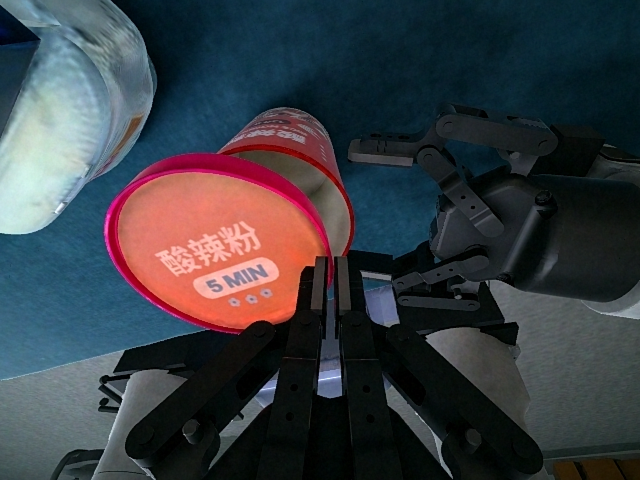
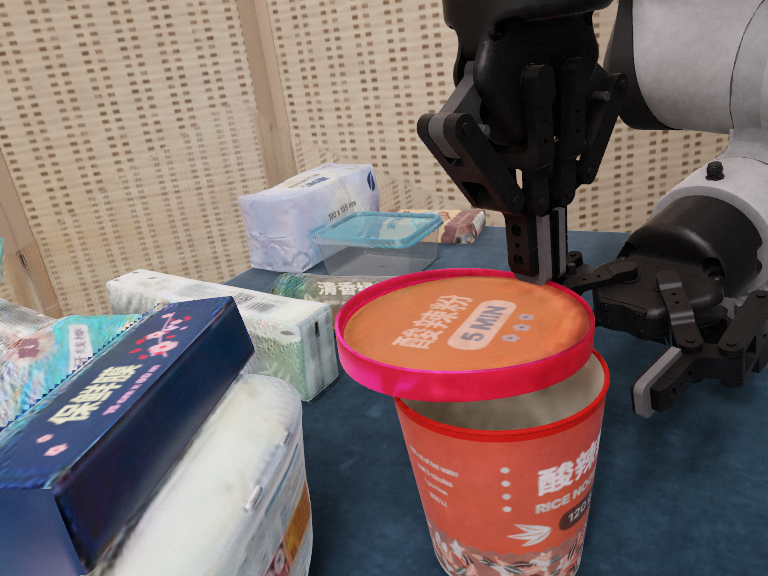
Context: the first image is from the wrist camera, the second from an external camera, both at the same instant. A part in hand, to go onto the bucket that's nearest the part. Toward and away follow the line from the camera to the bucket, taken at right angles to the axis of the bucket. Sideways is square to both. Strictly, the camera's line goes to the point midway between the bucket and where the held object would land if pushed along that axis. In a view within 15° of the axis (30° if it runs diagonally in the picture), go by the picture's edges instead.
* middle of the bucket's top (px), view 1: (268, 230)
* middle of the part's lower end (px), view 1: (229, 253)
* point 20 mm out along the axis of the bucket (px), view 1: (263, 251)
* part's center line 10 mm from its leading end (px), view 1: (224, 264)
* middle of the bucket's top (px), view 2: (494, 368)
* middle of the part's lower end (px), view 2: (462, 339)
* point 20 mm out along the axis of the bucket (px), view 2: (492, 333)
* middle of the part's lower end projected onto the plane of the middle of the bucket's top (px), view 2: (465, 382)
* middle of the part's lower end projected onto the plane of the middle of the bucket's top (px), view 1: (238, 228)

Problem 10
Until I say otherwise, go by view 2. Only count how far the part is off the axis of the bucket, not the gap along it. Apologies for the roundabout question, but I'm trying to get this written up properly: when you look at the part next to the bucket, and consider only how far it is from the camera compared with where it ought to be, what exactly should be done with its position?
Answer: Move it farther from the camera

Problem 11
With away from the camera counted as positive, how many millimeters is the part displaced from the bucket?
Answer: -11.9 mm

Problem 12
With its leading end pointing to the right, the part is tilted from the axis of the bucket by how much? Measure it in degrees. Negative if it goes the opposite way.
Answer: 1

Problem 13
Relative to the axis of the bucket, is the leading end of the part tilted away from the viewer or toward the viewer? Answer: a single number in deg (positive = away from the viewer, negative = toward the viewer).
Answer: 0

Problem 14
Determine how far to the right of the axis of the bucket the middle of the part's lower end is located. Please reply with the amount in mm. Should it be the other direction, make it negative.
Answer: -15.0

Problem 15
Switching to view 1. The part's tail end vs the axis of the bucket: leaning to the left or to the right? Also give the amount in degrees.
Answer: 0 degrees
